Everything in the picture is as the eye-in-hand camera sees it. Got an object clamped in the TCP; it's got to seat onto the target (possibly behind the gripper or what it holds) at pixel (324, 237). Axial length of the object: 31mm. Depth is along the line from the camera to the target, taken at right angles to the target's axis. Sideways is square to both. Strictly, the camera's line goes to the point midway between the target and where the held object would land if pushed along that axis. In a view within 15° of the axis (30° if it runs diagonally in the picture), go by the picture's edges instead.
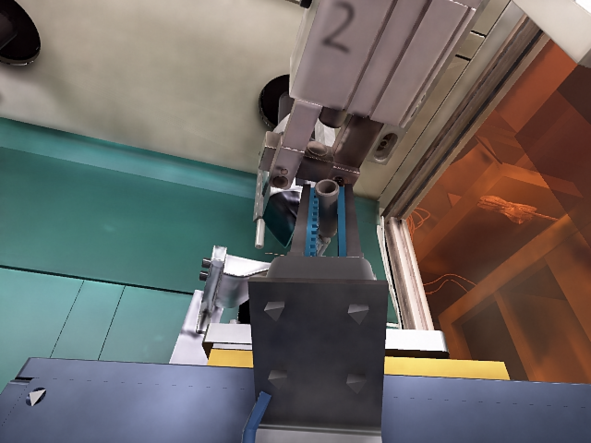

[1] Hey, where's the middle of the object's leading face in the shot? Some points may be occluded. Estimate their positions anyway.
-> (327, 230)

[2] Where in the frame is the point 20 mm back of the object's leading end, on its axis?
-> (327, 203)

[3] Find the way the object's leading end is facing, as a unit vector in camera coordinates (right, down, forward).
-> [0.08, 0.67, 0.74]

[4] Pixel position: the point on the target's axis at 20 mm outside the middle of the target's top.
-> (338, 212)

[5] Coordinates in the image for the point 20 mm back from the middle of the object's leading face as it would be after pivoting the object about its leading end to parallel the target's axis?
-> (342, 205)

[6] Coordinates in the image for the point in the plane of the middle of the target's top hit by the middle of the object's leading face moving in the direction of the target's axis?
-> (324, 236)

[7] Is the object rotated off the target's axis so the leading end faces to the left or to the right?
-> right

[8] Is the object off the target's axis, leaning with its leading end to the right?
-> yes

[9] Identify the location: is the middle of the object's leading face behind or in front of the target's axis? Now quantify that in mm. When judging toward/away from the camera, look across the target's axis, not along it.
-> 0.7 mm behind
